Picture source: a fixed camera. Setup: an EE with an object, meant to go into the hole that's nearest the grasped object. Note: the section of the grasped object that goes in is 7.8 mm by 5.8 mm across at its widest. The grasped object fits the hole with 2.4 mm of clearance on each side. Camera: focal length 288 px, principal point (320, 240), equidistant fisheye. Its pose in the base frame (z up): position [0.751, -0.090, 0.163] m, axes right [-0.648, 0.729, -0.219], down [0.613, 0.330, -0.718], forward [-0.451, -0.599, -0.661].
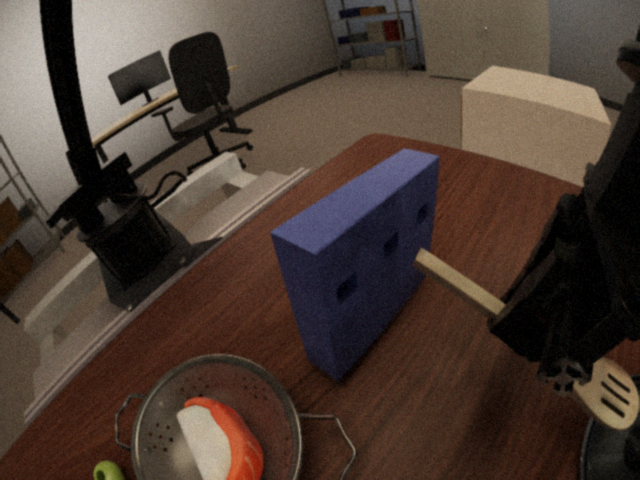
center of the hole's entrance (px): (391, 245)
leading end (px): (415, 255)
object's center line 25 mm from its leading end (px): (463, 286)
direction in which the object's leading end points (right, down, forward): [-0.74, -0.51, 0.44]
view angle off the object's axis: 81°
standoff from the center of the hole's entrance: 13 mm
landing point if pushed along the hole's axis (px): (391, 245)
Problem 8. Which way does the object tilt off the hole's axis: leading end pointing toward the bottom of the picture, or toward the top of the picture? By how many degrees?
10° up
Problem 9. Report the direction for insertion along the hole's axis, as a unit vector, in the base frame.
[0.00, -1.00, 0.00]
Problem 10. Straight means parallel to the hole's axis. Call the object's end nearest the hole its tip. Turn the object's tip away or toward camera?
away
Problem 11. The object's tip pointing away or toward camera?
toward
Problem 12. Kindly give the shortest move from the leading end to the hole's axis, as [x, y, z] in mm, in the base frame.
[-0.1, 0.0, -0.1]
